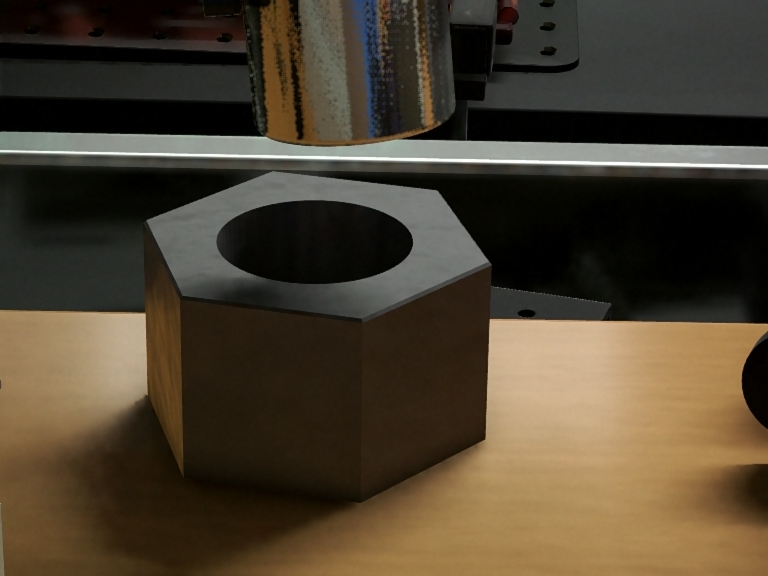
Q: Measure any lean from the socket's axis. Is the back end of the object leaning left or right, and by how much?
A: Left, 5°

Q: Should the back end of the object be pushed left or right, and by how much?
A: Right, 5°

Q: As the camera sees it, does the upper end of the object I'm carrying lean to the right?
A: No

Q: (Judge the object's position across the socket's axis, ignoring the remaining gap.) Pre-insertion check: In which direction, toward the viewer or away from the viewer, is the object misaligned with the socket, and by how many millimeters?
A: Toward the viewer, 13.0 mm

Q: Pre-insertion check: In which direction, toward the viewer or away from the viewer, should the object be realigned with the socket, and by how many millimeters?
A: Away from the viewer, 13.0 mm

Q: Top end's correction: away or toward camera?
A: toward

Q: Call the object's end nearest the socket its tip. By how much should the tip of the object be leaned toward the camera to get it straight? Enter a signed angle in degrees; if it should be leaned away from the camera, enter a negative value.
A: -8°

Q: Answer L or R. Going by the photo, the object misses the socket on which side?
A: R
